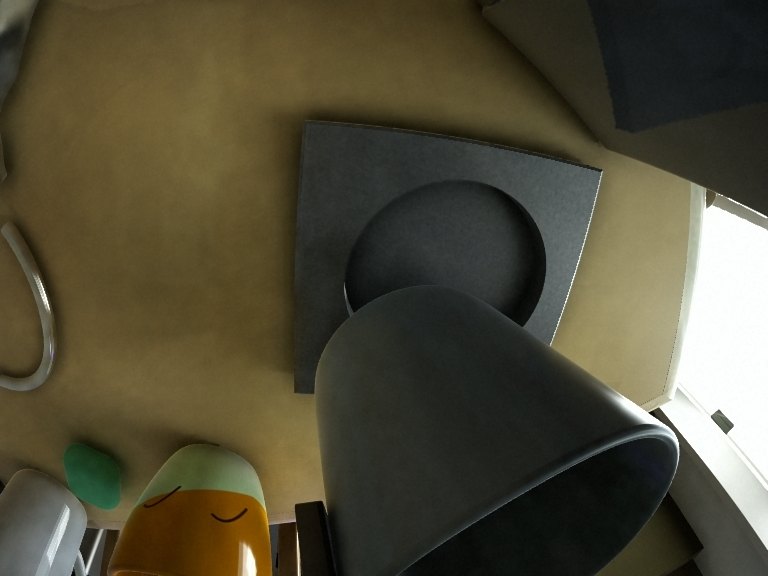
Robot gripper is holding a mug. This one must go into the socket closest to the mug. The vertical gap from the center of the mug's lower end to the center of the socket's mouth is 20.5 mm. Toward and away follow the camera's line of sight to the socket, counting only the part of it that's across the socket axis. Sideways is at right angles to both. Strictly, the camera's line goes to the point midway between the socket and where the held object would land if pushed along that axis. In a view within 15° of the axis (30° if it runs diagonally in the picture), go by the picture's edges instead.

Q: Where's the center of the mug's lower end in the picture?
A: x=415, y=378

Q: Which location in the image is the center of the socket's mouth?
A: x=451, y=284

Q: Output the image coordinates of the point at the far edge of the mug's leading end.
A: x=443, y=437

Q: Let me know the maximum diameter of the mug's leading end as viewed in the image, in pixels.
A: 199

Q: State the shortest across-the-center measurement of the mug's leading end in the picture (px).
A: 154

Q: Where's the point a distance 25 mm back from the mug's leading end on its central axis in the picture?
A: x=439, y=417

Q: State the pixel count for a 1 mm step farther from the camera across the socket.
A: 2.2

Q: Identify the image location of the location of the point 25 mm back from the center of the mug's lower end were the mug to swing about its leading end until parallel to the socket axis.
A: x=427, y=424

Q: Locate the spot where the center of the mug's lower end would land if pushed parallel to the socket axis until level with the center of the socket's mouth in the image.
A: x=407, y=348

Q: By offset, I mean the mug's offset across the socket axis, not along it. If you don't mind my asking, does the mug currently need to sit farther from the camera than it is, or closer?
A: closer

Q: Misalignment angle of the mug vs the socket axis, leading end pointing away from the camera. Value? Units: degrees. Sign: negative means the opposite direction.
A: +1

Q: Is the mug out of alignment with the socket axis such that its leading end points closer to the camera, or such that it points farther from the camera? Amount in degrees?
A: 1° farther

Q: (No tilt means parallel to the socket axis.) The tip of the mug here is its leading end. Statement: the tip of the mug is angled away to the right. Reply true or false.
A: false

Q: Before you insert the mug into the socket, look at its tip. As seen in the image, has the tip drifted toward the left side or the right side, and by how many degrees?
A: The left side, 10 degrees

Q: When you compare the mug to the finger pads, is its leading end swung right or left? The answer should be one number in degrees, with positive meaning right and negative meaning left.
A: -2

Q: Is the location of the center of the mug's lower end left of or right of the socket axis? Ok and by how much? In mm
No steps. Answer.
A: 27 mm left
